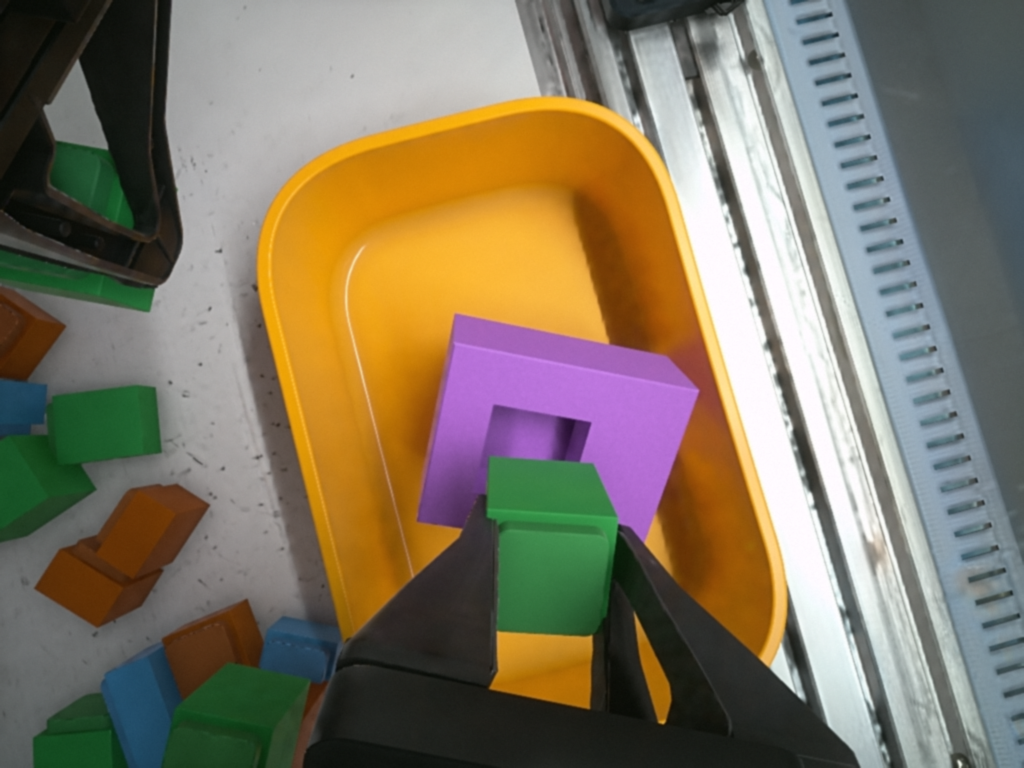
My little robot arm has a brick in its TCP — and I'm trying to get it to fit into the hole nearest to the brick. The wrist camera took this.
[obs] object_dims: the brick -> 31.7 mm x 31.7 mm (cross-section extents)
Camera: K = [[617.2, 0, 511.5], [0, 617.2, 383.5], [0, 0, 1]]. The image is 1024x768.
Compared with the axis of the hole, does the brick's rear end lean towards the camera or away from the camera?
towards
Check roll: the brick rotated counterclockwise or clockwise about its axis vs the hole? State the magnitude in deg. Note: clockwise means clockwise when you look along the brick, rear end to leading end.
counterclockwise, 8°
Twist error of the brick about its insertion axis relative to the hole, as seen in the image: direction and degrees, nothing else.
counterclockwise 8°
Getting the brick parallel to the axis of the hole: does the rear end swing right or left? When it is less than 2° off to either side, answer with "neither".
neither
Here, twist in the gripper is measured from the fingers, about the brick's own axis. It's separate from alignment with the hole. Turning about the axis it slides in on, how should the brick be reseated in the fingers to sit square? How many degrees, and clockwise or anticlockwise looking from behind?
9 degrees clockwise
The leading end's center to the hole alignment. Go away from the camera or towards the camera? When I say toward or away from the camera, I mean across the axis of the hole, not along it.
towards
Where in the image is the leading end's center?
(536, 508)
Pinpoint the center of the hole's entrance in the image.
(531, 457)
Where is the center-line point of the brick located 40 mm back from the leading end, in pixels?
(547, 577)
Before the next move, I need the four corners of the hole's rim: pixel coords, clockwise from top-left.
(493, 404), (591, 422), (566, 507), (472, 492)
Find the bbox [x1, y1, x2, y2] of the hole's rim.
[472, 404, 591, 507]
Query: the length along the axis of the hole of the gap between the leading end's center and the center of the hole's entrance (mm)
26.8 mm
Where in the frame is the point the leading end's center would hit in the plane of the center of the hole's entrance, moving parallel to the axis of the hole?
(528, 465)
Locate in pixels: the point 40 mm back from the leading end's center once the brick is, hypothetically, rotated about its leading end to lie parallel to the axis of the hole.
(555, 599)
